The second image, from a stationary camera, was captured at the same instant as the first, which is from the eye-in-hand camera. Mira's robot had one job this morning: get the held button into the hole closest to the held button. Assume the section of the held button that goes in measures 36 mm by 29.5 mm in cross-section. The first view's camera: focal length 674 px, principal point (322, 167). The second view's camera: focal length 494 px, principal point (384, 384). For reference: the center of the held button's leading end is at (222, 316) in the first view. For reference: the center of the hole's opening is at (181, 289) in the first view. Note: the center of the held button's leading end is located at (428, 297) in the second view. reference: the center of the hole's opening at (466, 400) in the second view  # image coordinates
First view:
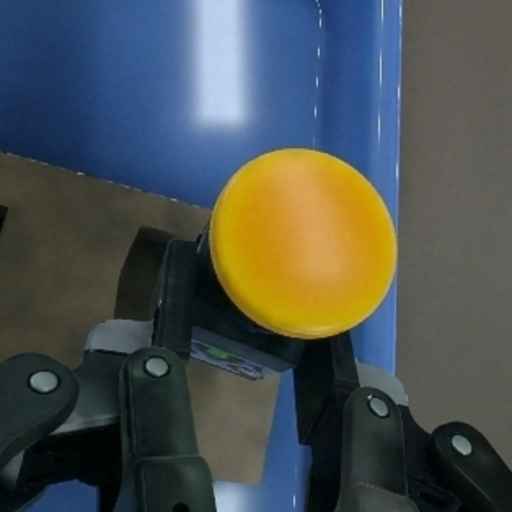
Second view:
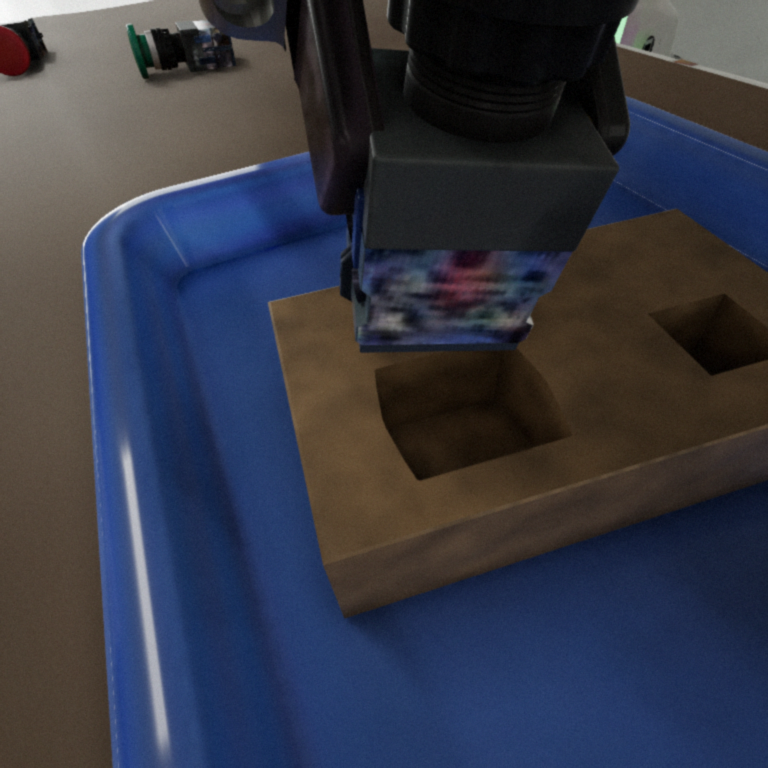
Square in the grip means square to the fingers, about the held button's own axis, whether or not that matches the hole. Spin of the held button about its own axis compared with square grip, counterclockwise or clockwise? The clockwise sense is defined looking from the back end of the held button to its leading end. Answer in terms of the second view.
clockwise
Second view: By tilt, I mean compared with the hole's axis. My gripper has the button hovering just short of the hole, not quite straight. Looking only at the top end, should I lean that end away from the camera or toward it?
Away from the camera.
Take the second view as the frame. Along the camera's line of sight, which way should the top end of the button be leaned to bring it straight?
Away from the camera
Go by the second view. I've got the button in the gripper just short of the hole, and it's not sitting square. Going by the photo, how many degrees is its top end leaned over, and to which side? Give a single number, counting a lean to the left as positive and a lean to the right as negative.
-10.5°
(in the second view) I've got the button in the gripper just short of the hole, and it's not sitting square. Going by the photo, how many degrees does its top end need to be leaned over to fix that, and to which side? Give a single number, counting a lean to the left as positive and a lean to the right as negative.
10.5°
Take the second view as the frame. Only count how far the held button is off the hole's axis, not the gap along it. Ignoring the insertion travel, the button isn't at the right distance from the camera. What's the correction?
Bring it closer to the camera.
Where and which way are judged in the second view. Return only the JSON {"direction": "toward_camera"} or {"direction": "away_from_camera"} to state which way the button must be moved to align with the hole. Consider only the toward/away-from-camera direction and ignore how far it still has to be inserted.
{"direction": "toward_camera"}
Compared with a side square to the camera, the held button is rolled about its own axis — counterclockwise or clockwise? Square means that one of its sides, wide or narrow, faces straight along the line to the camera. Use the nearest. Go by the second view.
counterclockwise
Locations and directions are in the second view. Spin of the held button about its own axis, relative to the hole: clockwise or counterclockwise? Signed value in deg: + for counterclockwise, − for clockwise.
-10.1
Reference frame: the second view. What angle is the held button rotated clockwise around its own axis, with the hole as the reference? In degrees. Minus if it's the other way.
10.1
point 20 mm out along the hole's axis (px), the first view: (199, 286)
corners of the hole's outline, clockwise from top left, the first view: (134, 222), (250, 253), (228, 354), (104, 329)
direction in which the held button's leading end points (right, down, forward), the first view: [-0.35, 0.39, 0.85]
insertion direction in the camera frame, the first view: [-0.44, 0.20, 0.88]
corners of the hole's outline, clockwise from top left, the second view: (365, 371), (512, 334), (582, 433), (406, 484)
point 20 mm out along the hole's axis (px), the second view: (471, 337)
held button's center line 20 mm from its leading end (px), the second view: (449, 214)
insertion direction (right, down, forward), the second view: [0.07, 0.67, 0.74]
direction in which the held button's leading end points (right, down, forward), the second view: [-0.10, 0.56, 0.82]
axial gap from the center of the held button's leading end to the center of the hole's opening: 26.7 mm
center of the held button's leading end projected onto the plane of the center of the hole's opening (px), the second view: (428, 385)
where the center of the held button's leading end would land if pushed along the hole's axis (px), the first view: (196, 316)
